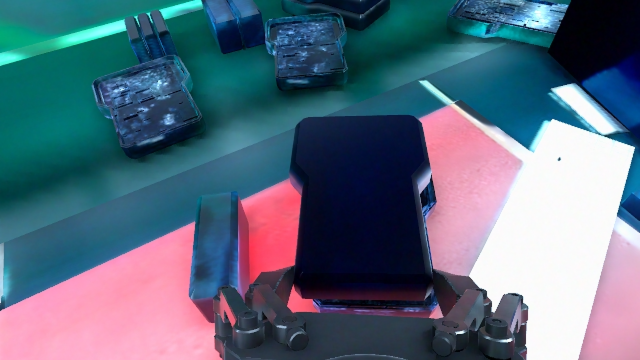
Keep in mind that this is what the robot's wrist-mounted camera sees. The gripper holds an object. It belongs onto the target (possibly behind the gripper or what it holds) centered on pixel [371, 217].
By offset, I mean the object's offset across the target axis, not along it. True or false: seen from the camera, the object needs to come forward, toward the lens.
False
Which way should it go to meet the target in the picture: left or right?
Right
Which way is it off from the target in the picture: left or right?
Left
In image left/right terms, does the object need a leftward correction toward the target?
No
